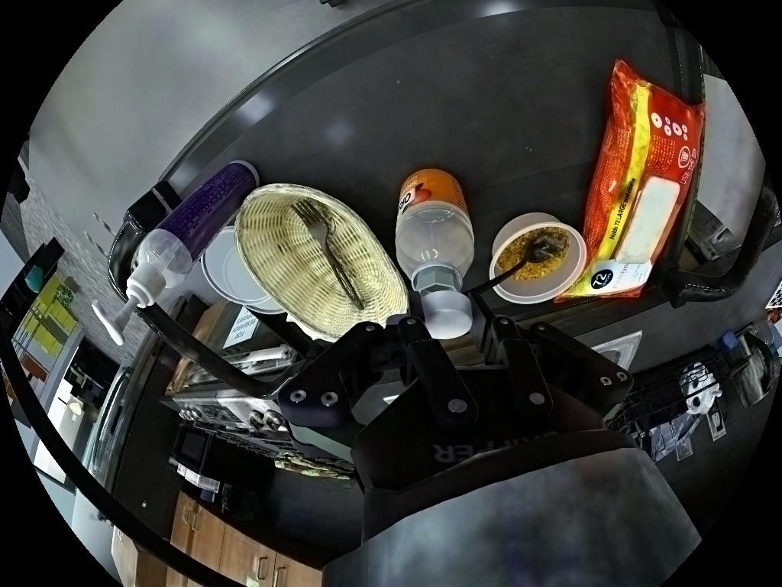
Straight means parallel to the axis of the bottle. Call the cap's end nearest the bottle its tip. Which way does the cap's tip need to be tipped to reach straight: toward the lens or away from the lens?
Away from the lens, by 5.7°.
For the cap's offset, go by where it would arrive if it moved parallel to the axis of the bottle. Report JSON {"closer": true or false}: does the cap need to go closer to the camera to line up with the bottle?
{"closer": true}
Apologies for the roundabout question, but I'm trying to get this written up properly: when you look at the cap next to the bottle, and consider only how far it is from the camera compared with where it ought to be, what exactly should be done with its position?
Move it closer to the camera
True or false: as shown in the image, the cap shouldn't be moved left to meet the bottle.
False
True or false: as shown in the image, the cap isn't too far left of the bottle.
True
